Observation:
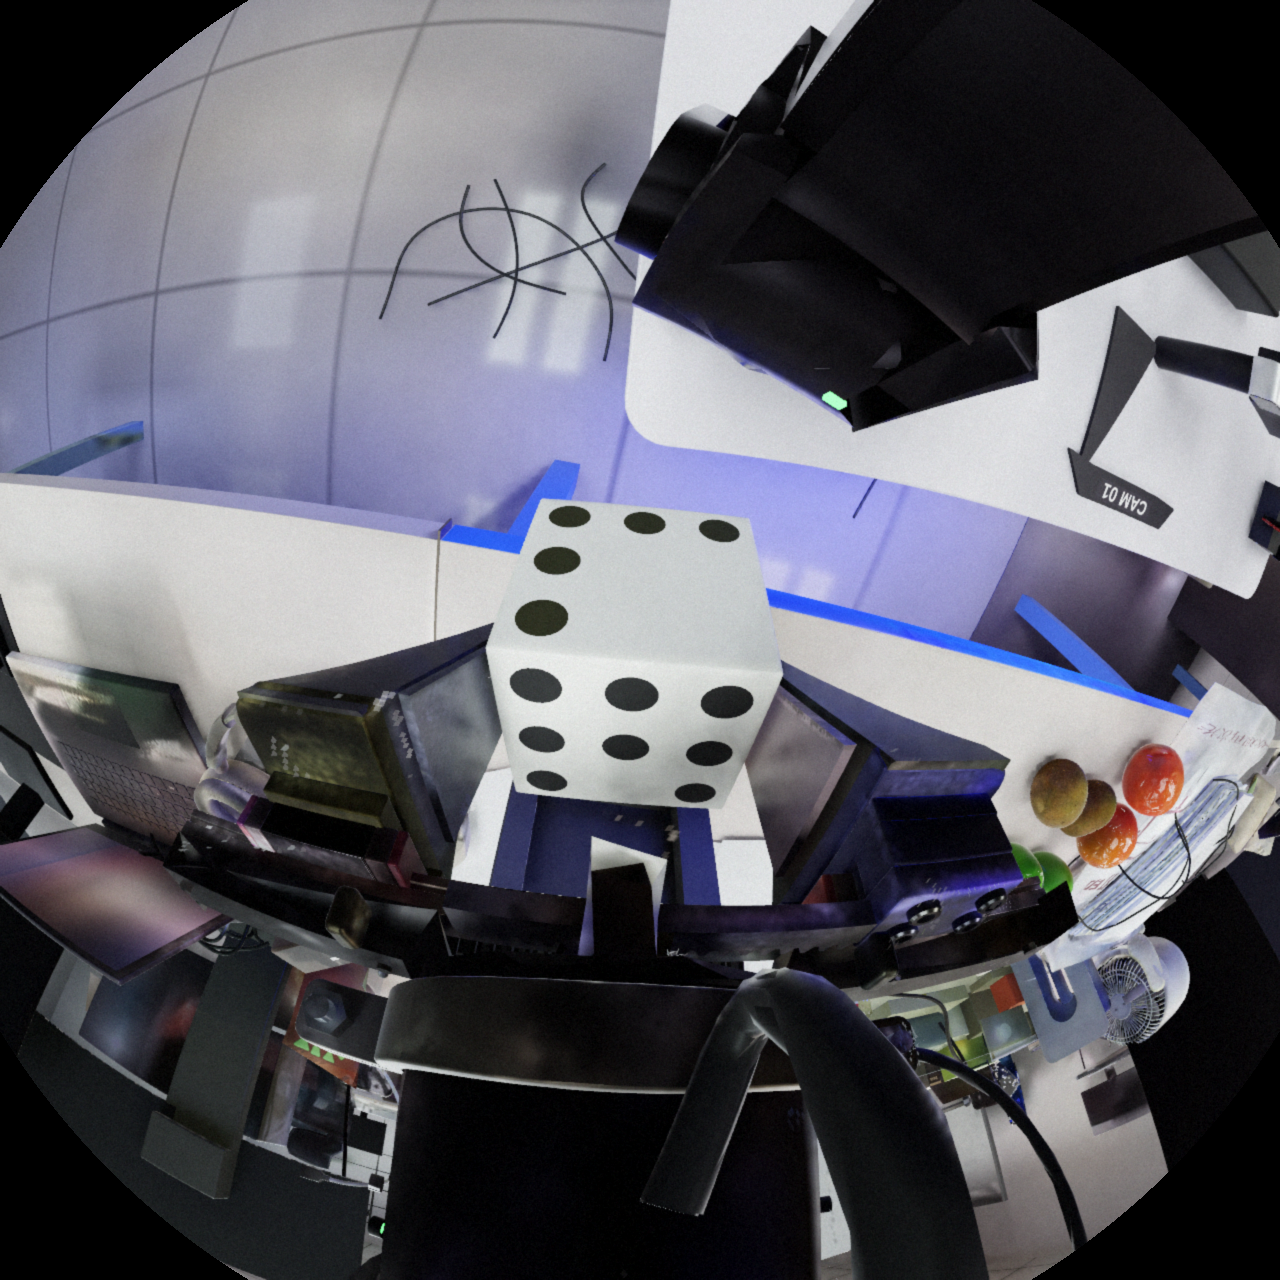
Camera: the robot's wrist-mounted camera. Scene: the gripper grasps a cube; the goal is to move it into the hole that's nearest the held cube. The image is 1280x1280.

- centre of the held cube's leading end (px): (625,720)
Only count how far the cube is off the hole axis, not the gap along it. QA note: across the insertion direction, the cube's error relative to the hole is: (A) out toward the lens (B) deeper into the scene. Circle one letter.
A
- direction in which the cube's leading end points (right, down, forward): [-0.08, 0.71, 0.70]
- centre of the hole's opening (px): (607,844)
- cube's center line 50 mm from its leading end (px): (638,594)
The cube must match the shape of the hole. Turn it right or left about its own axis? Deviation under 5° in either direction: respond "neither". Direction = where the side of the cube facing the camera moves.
neither
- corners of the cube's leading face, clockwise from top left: (547,644), (713,659), (723,810), (515,793)
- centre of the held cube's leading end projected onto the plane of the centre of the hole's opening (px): (586,858)
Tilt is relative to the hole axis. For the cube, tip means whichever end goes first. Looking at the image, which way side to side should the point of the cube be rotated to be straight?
Left
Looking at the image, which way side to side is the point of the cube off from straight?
Right
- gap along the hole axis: 76.3 mm
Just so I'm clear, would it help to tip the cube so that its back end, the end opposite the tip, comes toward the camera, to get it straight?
No
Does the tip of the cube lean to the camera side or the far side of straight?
It leans to the far side, by 15°.
